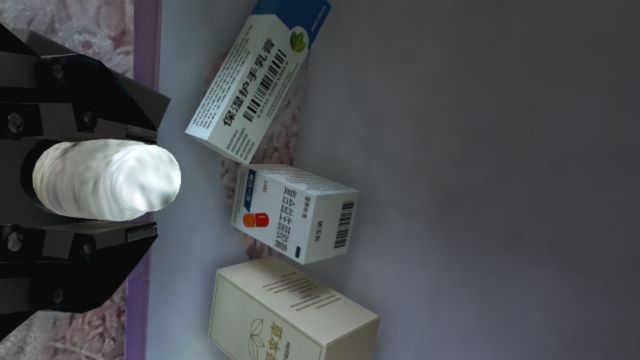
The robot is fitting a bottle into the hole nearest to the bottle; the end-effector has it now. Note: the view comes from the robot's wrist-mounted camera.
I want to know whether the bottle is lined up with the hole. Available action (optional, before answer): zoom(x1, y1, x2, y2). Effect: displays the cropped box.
zoom(0, 60, 230, 290)
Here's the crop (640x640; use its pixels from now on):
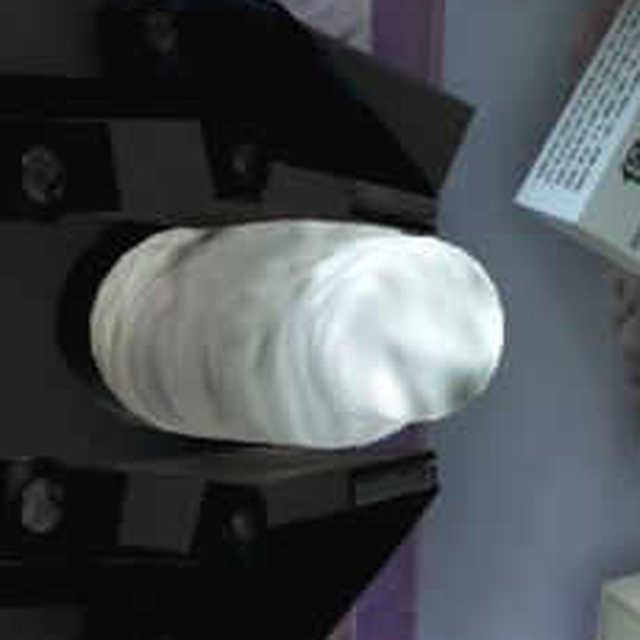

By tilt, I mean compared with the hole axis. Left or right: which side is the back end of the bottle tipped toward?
Right

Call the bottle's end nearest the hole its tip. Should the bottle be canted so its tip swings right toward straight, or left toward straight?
Right

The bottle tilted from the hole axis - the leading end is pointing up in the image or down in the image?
down

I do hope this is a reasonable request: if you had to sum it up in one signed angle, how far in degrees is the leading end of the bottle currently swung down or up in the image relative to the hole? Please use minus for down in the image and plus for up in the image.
-12°

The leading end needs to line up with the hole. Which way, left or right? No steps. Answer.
right

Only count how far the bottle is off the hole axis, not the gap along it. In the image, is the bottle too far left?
Yes
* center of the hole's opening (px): [201, 317]
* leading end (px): [200, 330]
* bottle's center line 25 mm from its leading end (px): [293, 329]
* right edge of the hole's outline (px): [326, 291]
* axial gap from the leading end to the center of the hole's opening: 5.5 mm
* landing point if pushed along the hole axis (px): [189, 320]
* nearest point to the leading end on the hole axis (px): [212, 327]
